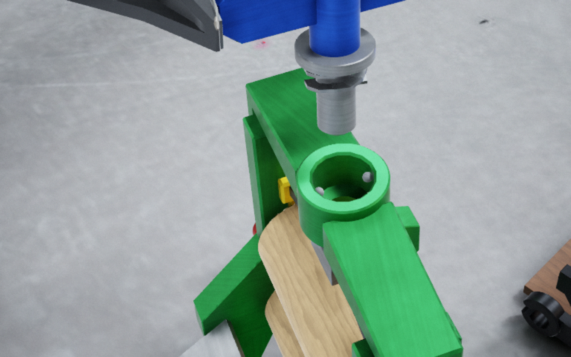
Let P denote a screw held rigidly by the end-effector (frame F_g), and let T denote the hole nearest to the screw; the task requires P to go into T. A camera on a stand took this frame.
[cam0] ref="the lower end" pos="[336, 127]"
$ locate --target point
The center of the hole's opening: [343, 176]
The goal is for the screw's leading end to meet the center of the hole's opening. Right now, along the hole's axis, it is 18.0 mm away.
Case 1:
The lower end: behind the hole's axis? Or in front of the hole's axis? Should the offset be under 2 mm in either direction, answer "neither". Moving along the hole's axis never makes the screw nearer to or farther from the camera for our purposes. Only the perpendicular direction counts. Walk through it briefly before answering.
Lower end at [336, 127], hole at [343, 176]
Gap along the axis ≈ 18.0 mm
Pushed straight in, it lands at [338, 166]
Its miss has a component of 10.7 px away from the viewer
Scale that way ≈ 2.34 px/mm
Offset = 10.7 / 2.34 = 4.6 mm
Answer: behind
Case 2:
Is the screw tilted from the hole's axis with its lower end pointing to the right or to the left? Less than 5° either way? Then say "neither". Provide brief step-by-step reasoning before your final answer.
Lower end at [336, 127]
30 mm back along its center line: [334, 44]
If it were straight, that would be at [333, 56]
The difference has a component of 1.7 px to the right
At about 3.42 px/mm, that's 1.7 / 3.42 = 0.5 mm
Its rear end leans asin(0.5 / 30) = 1° that way, so its lower end points to the left
Answer: neither
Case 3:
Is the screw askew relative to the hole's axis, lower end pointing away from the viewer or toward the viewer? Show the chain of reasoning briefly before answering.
If it were straight, the screw would be seen about 44° from end-on
It's seen about 54° from end-on
Its rear end leans 54 - 44 = 10° away from the viewer, so its lower end points toward the viewer
Answer: toward
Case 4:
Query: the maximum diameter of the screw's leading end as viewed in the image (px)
39 px
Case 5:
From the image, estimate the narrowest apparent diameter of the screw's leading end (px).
23 px
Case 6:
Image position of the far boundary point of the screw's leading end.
[336, 116]
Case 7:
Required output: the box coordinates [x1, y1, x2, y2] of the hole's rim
[311, 153, 374, 200]
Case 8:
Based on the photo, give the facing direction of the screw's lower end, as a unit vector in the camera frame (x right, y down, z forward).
[0.04, 0.79, 0.62]
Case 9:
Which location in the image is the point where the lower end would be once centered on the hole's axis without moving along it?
[341, 137]
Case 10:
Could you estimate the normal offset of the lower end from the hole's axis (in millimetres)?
4.8 mm
